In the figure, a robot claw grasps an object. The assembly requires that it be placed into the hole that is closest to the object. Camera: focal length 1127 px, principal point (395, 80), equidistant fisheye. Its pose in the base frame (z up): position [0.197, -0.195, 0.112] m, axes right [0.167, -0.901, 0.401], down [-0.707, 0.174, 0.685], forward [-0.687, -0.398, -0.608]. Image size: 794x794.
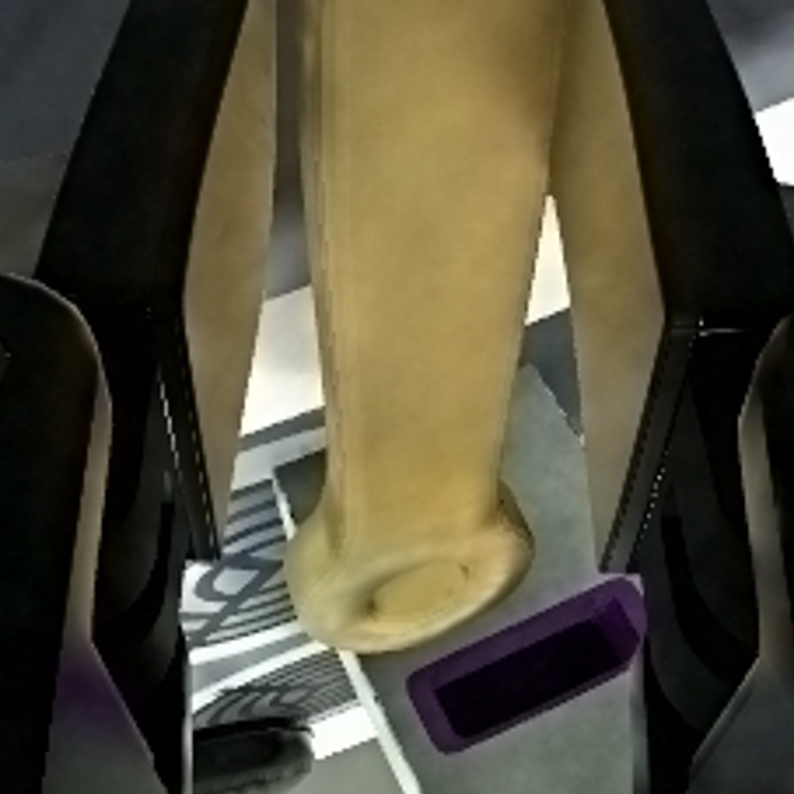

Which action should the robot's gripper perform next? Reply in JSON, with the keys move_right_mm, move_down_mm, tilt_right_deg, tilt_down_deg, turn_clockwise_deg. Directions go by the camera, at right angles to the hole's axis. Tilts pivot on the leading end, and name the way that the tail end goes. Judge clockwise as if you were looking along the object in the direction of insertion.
{"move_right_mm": 19.4, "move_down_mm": 1.8, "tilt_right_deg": 0, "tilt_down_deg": 14, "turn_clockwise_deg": -7}
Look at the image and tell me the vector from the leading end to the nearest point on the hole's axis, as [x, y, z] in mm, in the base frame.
[3.0, -16.8, 9.5]
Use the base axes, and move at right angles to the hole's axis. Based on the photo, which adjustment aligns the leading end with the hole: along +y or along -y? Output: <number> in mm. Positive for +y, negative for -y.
-17
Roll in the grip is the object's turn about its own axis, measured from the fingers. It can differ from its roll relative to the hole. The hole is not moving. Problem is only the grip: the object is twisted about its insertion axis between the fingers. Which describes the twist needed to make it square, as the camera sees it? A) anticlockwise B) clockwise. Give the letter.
B
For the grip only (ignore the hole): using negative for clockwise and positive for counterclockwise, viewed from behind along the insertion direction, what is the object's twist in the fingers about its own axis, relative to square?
18°
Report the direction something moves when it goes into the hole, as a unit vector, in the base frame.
[-0.98, -0.18, 0.00]
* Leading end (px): (407, 619)
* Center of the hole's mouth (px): (537, 664)
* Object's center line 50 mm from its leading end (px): (417, 372)
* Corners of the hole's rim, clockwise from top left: (424, 673), (610, 586), (647, 650), (459, 742)
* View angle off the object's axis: 28°
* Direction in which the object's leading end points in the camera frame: [-0.01, 0.83, 0.56]
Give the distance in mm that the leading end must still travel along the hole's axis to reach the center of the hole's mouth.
Hard to tell from nearly end-on: roughly 19 to 37 mm. A look from the side would help.
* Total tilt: 14°
